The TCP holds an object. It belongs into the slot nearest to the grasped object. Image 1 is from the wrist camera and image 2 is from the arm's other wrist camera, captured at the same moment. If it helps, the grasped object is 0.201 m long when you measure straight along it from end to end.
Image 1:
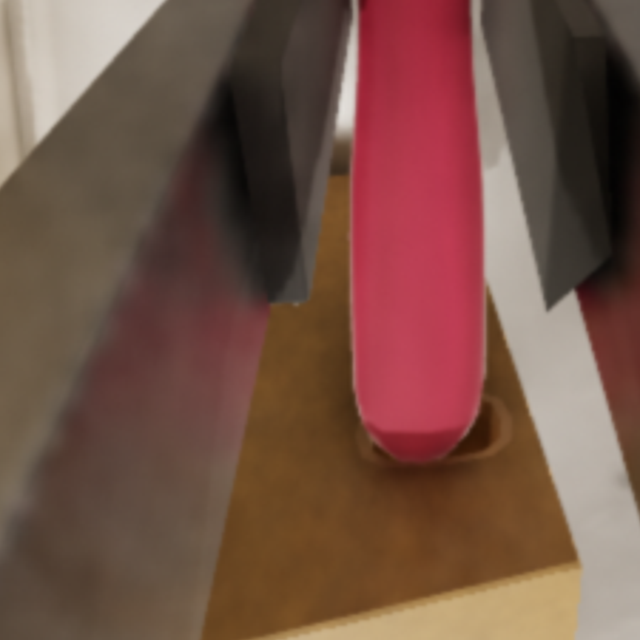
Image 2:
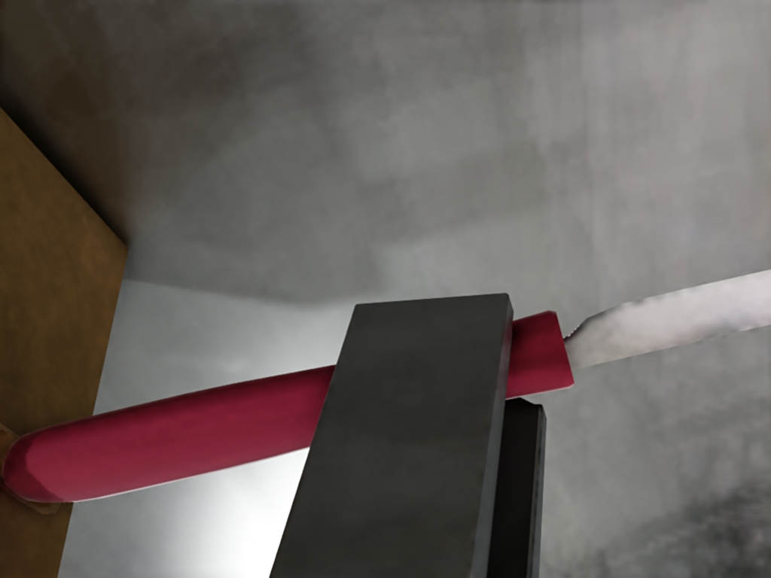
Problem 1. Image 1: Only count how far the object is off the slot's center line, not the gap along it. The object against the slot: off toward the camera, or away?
toward the camera

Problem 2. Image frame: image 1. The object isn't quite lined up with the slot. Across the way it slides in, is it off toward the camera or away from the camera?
toward

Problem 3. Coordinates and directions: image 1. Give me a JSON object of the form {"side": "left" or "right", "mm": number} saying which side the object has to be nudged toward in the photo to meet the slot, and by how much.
{"side": "right", "mm": 2.3}

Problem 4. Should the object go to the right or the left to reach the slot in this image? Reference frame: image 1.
The right

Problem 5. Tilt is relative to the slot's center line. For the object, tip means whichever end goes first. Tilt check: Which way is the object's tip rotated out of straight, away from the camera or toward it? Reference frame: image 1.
The tip is rotated 4° toward the camera.

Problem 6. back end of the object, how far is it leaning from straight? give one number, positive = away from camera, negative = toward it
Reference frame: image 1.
+4°
